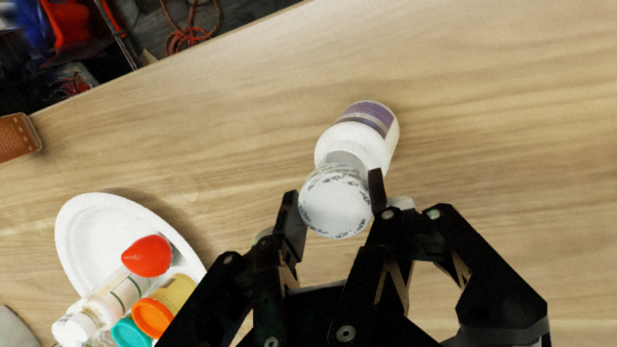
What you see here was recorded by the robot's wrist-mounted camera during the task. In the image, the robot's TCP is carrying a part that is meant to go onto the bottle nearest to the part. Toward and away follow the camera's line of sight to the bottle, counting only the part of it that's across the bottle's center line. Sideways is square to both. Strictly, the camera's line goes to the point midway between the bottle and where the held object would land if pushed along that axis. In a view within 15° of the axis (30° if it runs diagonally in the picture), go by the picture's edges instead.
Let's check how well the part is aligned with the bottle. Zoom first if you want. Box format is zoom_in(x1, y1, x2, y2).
zoom_in(270, 130, 400, 260)
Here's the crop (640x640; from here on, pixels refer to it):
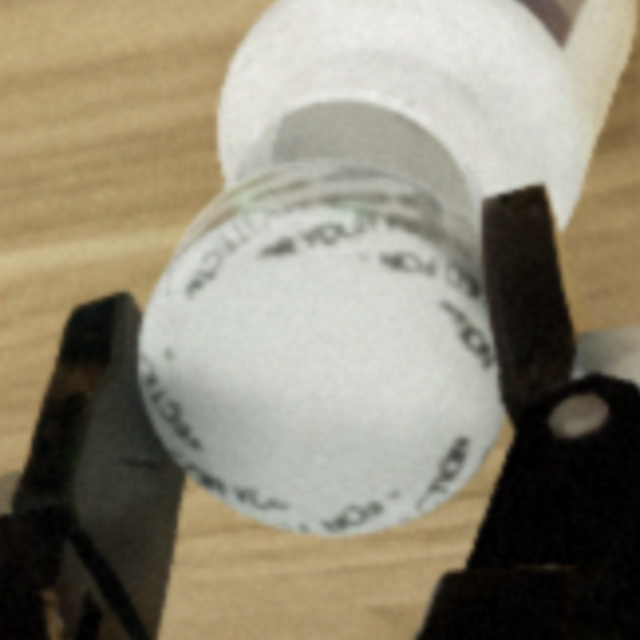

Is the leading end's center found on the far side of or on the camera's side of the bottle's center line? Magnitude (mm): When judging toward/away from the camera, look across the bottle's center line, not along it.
10 mm to the far side

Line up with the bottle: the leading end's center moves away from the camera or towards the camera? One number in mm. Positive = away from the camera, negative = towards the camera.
-10

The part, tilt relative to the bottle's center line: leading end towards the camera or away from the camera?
Away

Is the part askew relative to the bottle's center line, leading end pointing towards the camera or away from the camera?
Away

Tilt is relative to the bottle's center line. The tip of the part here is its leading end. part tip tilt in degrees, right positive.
-6

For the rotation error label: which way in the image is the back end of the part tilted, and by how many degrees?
Right, 6°

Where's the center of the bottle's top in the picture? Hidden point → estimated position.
(353, 215)

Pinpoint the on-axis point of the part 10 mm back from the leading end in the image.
(326, 351)

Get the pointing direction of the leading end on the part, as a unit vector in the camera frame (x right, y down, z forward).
[0.18, -0.37, 0.91]

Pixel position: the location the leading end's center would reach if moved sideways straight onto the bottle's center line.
(344, 230)

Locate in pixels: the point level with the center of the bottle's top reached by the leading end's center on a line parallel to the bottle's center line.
(344, 297)

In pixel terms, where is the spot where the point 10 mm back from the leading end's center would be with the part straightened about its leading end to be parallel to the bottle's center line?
(312, 354)
